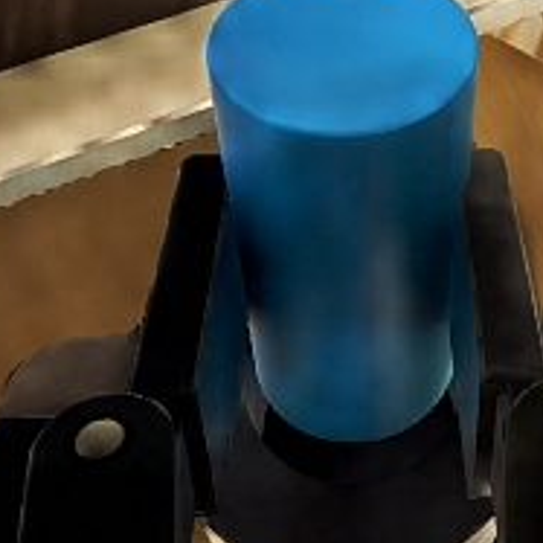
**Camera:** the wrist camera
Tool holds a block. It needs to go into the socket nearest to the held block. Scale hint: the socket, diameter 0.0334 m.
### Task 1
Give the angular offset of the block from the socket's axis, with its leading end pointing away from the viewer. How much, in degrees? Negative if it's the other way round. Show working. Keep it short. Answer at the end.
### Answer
Leading end at (356, 353)
50 mm back along its center line: (346, 104)
If it were straight, that would be at (342, 169)
The difference has a component of 69.1 px away from the viewer
At about 7.4 px/mm, that's 69.1 / 7.4 = 9.3 mm
Its rear end leans asin(9.3 / 50) = 11° that way, so its leading end points toward the viewer
Answer: -11

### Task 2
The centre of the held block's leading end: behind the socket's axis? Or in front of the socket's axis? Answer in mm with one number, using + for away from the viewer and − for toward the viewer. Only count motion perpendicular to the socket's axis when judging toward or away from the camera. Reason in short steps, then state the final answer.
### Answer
Leading end at (356, 353), socket at (355, 371)
Gap along the axis ≈ 6.4 mm
Pushed straight in, it lands at (358, 370)
Its miss has a component of 0.8 px away from the viewer
Scale that way ≈ 6.26 px/mm
Offset = 0.8 / 6.26 = 0.1 mm
Answer: 0.1

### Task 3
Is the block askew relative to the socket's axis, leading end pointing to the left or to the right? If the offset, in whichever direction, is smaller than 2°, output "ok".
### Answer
ok

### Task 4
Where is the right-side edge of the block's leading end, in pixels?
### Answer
(454, 343)

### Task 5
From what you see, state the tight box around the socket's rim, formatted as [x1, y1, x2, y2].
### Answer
[244, 272, 464, 483]

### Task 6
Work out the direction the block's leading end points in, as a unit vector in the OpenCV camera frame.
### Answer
[-0.06, 0.74, 0.67]

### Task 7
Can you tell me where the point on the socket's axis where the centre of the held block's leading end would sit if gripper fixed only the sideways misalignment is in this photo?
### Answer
(354, 354)
